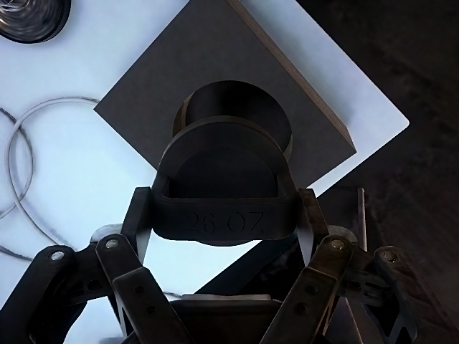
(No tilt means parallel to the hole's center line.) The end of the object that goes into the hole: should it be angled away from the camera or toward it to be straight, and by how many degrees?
Toward the camera, 8°
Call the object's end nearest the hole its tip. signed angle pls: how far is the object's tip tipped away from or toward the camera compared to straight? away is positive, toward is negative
+8°
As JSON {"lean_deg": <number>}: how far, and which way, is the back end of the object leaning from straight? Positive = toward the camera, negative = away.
{"lean_deg": 8}
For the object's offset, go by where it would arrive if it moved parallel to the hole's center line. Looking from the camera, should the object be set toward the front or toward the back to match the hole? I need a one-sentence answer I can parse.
It should be set toward the front.
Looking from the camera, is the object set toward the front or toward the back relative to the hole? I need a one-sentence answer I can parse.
It is set toward the back.
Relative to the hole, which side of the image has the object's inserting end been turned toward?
Left
